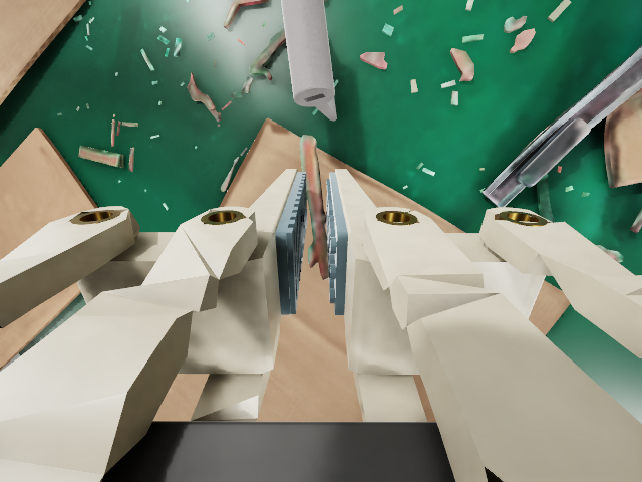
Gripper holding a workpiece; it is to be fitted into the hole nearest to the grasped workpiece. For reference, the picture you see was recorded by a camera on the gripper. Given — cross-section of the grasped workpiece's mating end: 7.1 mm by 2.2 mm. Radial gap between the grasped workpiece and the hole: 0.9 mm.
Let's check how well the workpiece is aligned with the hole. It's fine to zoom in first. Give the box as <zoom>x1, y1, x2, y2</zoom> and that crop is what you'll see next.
<zoom>200, 60, 410, 270</zoom>
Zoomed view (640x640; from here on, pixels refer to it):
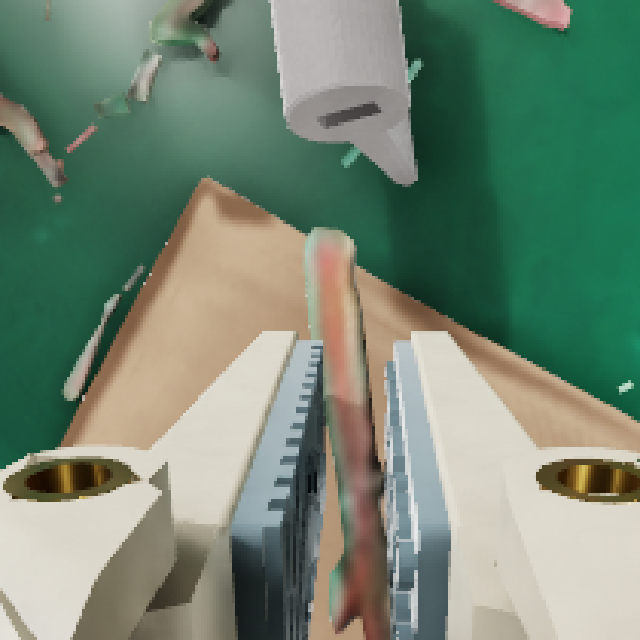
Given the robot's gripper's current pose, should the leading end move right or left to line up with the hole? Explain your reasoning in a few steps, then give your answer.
Leading end at (324, 228), hole at (348, 115)
Gap along the axis ≈ 17.8 mm
Pushed straight in, it lands at (306, 90)
Its miss has a component of 38.4 px left
Scale that way ≈ 7.37 px/mm
Offset = 38.4 / 7.37 = 5.2 mm
Answer: right
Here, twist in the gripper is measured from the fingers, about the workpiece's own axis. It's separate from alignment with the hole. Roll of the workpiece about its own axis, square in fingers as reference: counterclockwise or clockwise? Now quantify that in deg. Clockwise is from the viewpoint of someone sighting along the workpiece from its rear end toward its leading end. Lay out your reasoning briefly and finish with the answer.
Across its leading end, its midline runs from (306, 232) to (342, 224)
Square in the fingers, that would run from (305, 231) to (343, 226)
So it's rolled about 10° counterclockwise
Answer: counterclockwise, 10°
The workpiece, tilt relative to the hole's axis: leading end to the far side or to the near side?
far side
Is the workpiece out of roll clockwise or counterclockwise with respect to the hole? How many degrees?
clockwise, 9°
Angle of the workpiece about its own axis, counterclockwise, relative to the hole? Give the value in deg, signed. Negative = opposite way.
-9
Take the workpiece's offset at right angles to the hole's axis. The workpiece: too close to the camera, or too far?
Too close
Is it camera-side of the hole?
Yes.
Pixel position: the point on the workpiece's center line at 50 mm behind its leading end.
(371, 604)
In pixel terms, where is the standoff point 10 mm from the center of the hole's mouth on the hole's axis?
(357, 187)
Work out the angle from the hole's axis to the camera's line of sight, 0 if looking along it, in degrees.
67°
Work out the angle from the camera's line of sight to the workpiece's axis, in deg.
58°
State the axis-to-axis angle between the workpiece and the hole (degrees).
15°
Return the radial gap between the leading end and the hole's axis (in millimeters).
10.4 mm
